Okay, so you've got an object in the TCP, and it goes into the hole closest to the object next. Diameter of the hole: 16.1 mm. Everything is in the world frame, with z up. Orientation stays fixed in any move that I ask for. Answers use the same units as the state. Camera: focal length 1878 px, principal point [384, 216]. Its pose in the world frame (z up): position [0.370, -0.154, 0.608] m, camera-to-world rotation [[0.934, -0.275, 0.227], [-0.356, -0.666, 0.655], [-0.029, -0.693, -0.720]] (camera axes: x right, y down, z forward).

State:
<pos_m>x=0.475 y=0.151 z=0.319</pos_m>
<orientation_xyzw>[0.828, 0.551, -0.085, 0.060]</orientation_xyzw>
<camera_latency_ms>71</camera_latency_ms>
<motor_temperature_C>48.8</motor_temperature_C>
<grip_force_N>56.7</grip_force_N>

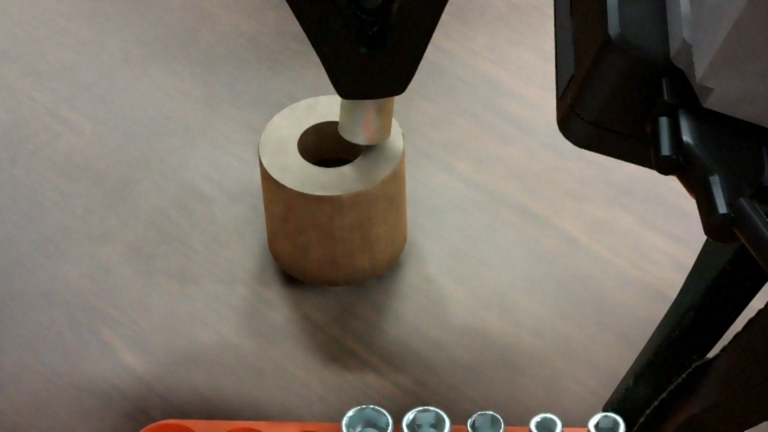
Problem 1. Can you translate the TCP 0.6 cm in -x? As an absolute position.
x=0.469 y=0.151 z=0.319
